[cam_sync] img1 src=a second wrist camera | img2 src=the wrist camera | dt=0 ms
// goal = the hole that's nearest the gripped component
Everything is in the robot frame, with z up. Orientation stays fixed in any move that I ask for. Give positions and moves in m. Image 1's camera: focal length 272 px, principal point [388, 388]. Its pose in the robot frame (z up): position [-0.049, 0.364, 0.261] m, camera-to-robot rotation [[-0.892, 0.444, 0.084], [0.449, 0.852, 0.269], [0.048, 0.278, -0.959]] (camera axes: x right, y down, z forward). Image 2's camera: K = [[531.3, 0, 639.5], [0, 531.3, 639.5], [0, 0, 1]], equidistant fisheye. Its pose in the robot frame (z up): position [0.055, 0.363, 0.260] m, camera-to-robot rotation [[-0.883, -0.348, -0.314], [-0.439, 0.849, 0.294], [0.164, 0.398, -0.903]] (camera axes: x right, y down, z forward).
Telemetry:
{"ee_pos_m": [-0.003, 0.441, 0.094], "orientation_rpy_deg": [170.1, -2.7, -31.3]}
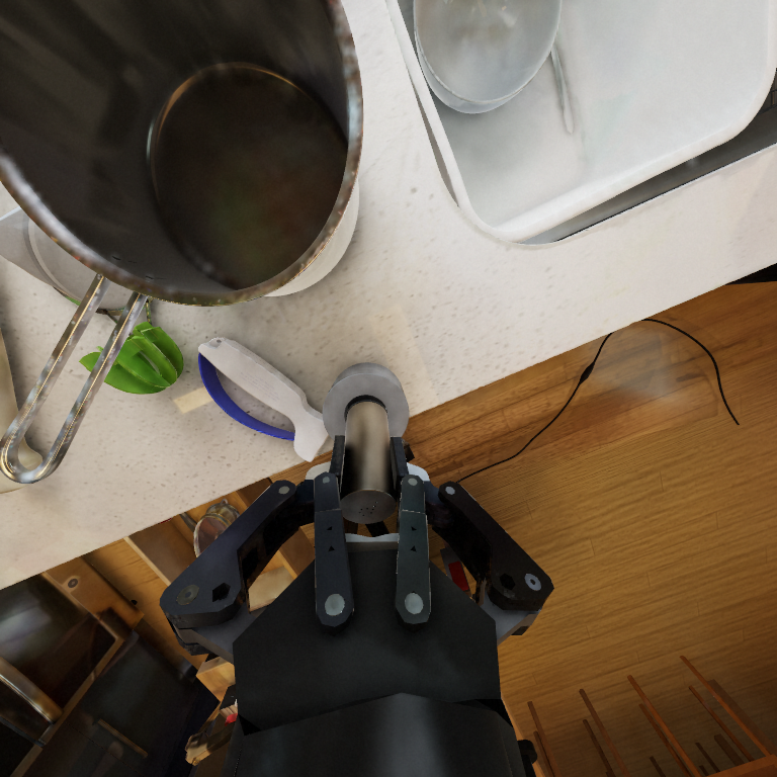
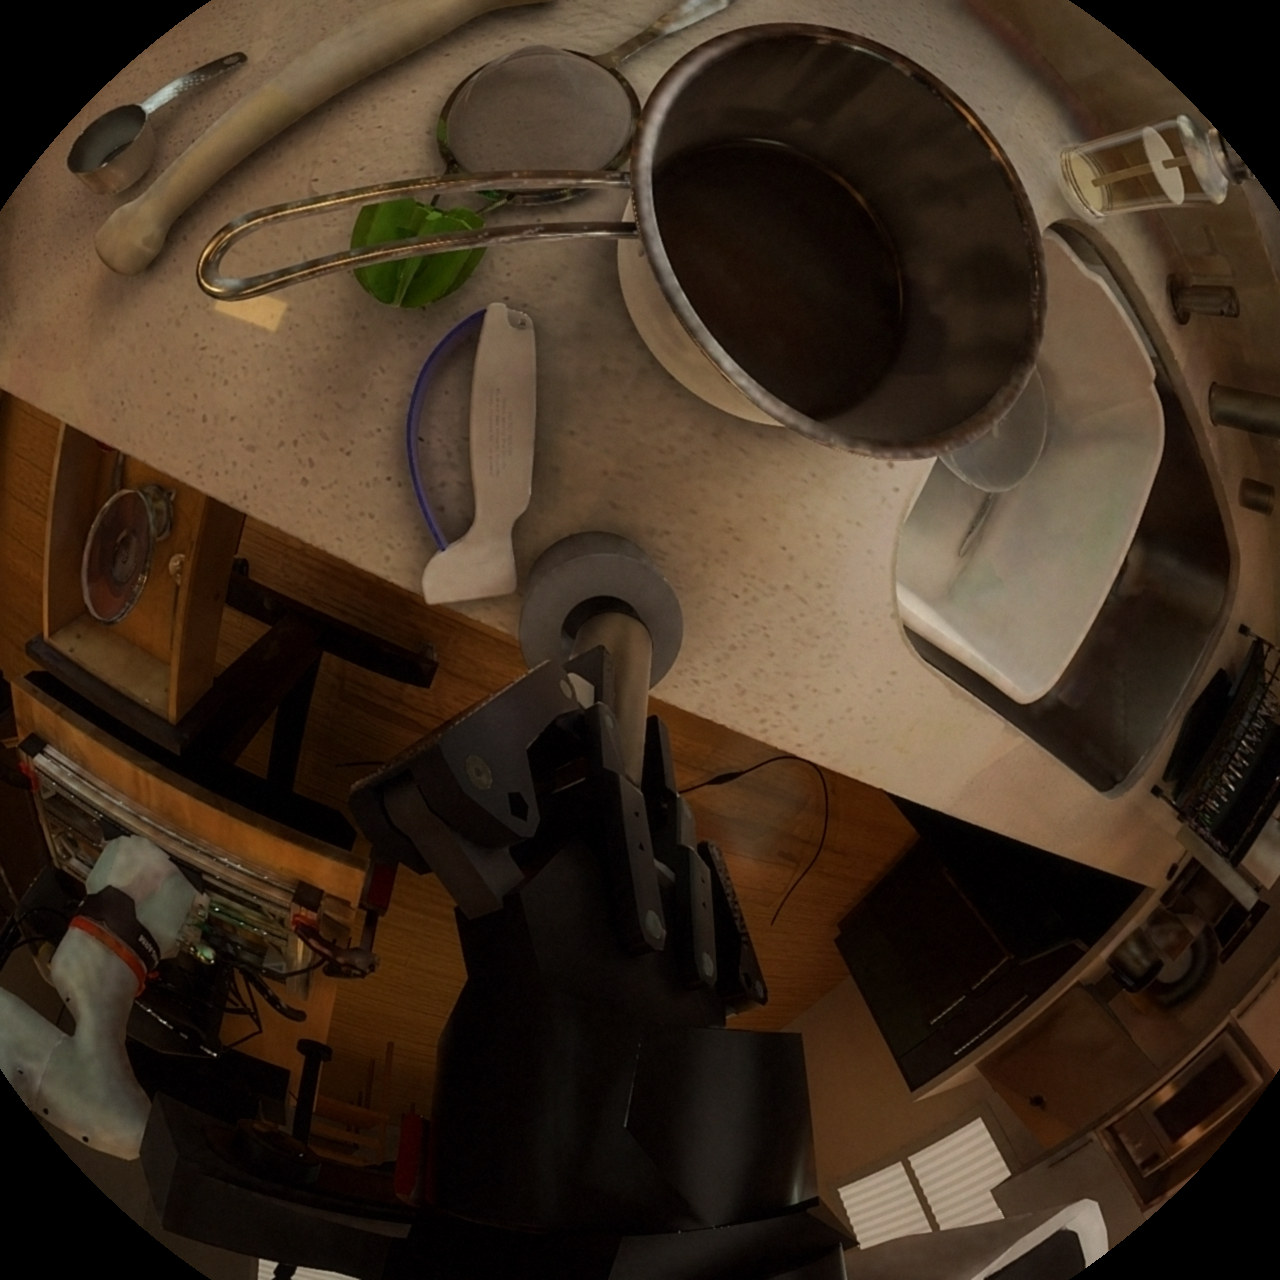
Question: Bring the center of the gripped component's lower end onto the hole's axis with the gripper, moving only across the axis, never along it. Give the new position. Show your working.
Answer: Now at [-0.003, 0.441, 0.094]
Move by [0.003, 0.003, 0.000]
x: -0.003 + 0.003 = 0.000
y: 0.441 + 0.003 = 0.444
z: 0.094 + 0.000 = 0.094
=> [0.000, 0.444, 0.094]
